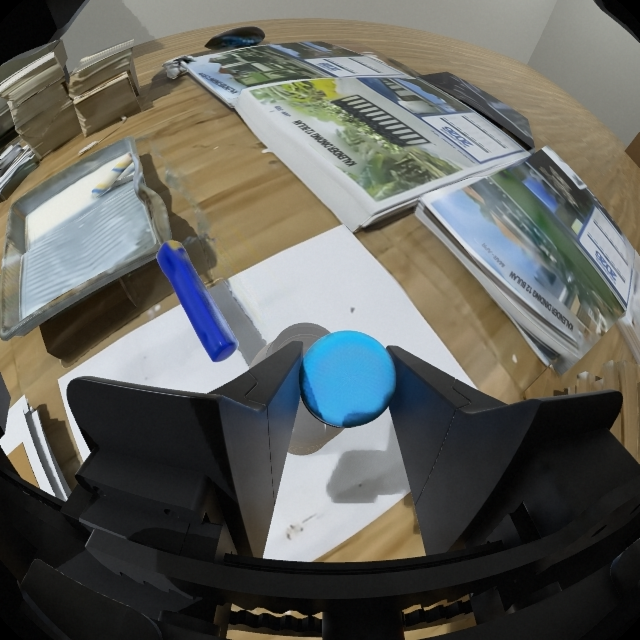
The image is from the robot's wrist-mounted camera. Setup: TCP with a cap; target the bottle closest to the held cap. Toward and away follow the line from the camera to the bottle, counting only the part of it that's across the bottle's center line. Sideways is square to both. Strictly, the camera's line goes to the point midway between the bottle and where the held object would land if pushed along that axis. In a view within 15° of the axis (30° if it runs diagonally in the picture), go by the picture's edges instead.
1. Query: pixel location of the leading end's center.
x=343, y=383

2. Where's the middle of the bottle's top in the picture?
x=306, y=353

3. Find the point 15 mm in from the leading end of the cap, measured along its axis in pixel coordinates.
x=349, y=377

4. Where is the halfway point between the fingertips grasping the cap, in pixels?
x=338, y=356

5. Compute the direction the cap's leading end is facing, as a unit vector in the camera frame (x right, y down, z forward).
[-0.05, 0.34, 0.94]

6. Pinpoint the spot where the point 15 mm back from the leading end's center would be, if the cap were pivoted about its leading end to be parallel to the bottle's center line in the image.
x=352, y=373

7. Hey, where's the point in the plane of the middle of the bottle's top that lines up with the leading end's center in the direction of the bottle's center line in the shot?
x=341, y=385

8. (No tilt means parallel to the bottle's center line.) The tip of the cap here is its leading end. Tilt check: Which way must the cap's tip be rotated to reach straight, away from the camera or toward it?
The tip must be rotated 5.7° toward the camera.

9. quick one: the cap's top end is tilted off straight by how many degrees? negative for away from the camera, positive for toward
+5.7°

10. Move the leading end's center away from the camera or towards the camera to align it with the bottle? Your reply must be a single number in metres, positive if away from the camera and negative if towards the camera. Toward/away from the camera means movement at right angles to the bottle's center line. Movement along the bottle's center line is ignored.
+0.006

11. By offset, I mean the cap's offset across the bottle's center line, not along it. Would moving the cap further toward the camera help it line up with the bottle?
No

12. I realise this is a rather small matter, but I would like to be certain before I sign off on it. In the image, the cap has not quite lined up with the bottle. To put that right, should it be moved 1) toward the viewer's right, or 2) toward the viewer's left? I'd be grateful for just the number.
2

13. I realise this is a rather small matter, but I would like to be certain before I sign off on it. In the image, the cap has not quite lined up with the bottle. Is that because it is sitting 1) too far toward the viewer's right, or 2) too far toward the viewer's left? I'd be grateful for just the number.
1
